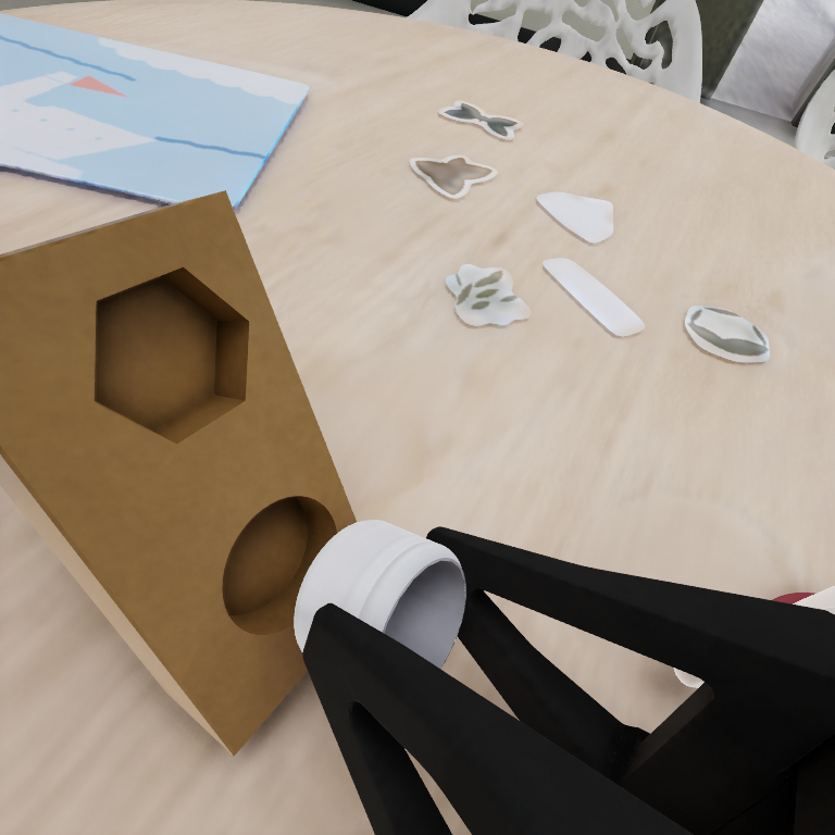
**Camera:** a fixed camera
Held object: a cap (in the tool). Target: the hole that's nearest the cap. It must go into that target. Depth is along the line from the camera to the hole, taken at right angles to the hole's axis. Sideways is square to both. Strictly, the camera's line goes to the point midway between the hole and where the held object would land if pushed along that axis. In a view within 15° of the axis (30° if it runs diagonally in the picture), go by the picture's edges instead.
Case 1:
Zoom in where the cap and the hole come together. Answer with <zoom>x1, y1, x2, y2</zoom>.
<zoom>80, 360, 460, 740</zoom>
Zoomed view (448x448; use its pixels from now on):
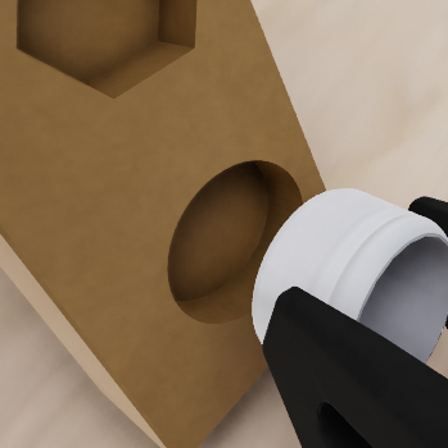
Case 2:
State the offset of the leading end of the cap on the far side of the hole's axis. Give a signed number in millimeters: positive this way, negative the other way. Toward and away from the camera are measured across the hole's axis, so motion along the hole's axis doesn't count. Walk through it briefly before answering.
Leading end at (315, 268), hole at (242, 241)
Gap along the axis ≈ 23.6 mm
Pushed straight in, it lands at (238, 231)
Its miss has a component of 8.5 px closer to the camera
Scale that way ≈ 3.46 px/mm
Offset = 8.5 / 3.46 = 2.5 mm
So: -2.5
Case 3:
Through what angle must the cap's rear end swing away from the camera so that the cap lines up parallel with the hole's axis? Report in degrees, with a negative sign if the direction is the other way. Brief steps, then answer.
If it were straight, the cap would be seen about 50° from end-on
It's seen about 53° from end-on
Its rear end leans 53 - 50 = 3° farther from the camera, so its leading end points closer to the camera
So: -3
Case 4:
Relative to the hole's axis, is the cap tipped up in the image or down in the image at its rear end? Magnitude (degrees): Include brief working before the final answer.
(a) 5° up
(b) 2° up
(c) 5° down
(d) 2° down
Leading end at (315, 268)
20 mm back along its center line: (399, 313)
If it were straight, that would be at (399, 308)
The difference has a component of 4.9 px down in the image
At about 6.35 px/mm, that's 4.9 / 6.35 = 0.8 mm
Its rear end leans asin(0.8 / 20) = 2° that way, so its leading end points up in the image
So: d
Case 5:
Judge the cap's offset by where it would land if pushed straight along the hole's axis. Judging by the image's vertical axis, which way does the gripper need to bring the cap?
Down
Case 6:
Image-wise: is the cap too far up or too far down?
Too far up
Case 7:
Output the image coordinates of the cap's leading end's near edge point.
(264, 243)
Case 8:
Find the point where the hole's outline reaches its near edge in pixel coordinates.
(183, 212)
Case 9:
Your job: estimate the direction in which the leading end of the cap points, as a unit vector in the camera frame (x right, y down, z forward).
[-0.78, -0.18, 0.60]
